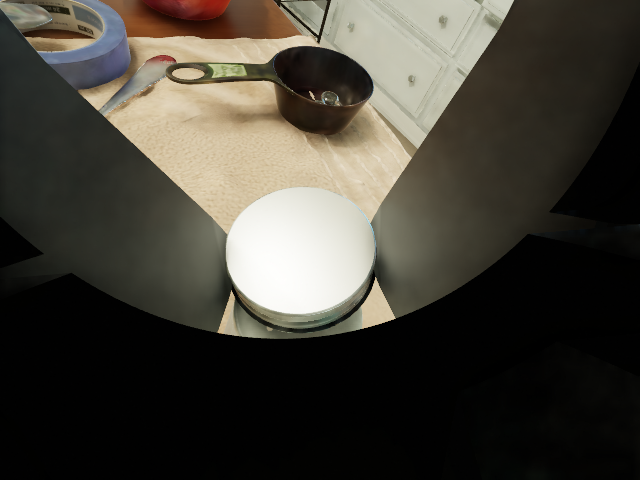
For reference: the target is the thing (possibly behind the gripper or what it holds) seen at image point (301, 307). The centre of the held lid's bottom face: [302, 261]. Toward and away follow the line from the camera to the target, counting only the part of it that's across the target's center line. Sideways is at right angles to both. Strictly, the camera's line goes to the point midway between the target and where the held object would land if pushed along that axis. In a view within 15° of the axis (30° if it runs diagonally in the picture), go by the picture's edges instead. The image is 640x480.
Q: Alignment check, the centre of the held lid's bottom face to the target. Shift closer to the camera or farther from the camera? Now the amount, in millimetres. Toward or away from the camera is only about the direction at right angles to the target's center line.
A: Closer, 10.5 mm

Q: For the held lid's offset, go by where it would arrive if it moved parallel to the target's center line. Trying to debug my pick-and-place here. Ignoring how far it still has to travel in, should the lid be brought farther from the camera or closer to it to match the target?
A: Closer

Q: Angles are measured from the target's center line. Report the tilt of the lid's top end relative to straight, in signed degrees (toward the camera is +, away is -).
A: +7.5°

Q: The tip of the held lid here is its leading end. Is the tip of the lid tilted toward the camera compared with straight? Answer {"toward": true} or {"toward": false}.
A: {"toward": false}

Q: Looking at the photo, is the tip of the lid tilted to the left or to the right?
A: To the right.

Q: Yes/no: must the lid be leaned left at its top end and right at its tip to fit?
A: no
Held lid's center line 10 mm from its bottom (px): [300, 243]
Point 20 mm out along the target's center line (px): [318, 274]
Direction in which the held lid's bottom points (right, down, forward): [0.01, 0.54, 0.84]
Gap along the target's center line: 6.2 mm
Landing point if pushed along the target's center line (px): [298, 271]
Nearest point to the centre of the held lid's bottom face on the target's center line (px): [305, 298]
